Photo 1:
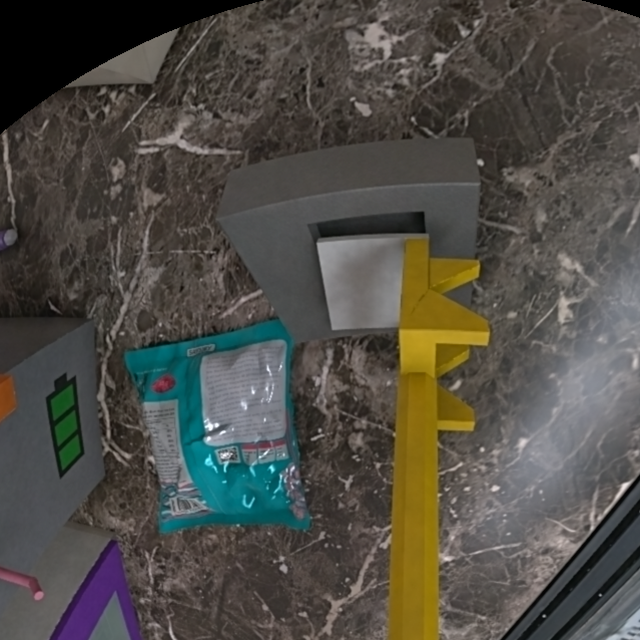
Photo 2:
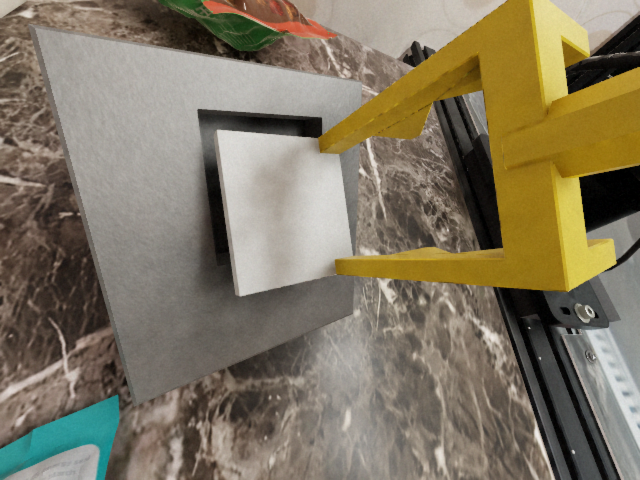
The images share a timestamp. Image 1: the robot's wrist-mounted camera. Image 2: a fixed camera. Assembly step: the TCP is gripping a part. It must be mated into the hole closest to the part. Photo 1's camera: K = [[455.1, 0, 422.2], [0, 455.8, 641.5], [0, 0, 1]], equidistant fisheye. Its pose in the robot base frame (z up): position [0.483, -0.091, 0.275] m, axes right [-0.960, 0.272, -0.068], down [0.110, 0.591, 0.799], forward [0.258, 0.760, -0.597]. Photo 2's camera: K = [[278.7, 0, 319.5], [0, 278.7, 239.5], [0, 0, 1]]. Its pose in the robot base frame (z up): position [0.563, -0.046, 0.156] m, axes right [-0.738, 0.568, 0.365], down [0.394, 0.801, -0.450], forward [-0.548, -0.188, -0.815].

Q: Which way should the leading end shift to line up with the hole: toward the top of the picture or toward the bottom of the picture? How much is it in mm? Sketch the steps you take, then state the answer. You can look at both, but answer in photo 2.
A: Leading end at (288, 210), hole at (271, 188)
Gap along the axis ≈ 10.2 mm
Pushed straight in, it lands at (274, 205)
Its miss has a component of 15.0 px toward the bottom of the picture
Scale that way ≈ 3.01 px/mm
Offset = 15.0 / 3.01 = 5.0 mm
Answer: 5.0 mm up
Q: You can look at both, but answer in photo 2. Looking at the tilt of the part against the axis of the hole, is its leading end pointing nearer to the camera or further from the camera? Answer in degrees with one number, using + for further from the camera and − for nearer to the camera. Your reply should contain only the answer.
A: 8
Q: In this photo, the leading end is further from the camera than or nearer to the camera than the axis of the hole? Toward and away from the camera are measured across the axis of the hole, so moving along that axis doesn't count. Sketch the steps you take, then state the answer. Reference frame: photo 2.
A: Photo 2: leading end at (288, 210), hole at (271, 188)
Photo 1: leading end at (376, 281), hole at (373, 254)
Let g be the gap along the axis, d the offset away from photo 2's camera, and s the offset downward in photo 2
s ≈ 5.0 mm
In photo 2 it looks 6.5 mm out along the axis: 0.44 g + 0.9 d - 0.05 s = 6.5
In photo 1 it looks 11.2 mm out along the axis: 0.73 g + 0.15 d + 0.66 s = 11.2
Solving: g = 10.3 mm, d = 2.5 mm
Answer: further
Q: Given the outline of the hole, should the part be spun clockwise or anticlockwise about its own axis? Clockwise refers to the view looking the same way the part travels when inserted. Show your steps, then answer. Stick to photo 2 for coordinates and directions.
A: Across its leading end, its midline runs from (279, 139) to (298, 281)
Matched to the hole, that would run from (275, 139) to (302, 280)
So it's rolled about 3° clockwise
Answer: anticlockwise
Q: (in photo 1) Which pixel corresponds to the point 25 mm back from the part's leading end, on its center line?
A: (371, 316)
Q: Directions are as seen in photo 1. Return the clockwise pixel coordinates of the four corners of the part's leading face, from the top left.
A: (318, 238), (428, 233), (426, 322), (333, 324)
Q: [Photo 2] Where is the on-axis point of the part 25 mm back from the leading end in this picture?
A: (334, 194)
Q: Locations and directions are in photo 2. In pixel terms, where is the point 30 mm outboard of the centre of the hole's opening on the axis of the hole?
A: (324, 202)
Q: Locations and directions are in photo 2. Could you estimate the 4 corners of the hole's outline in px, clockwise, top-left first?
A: (196, 108), (322, 117), (322, 242), (217, 266)
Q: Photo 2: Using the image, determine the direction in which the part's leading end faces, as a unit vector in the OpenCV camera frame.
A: [-0.52, 0.06, 0.85]
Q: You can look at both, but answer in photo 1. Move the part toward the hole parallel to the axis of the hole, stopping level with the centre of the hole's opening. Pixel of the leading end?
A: (376, 262)
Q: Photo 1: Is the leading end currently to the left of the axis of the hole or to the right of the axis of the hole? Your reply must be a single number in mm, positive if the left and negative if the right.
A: -1.4
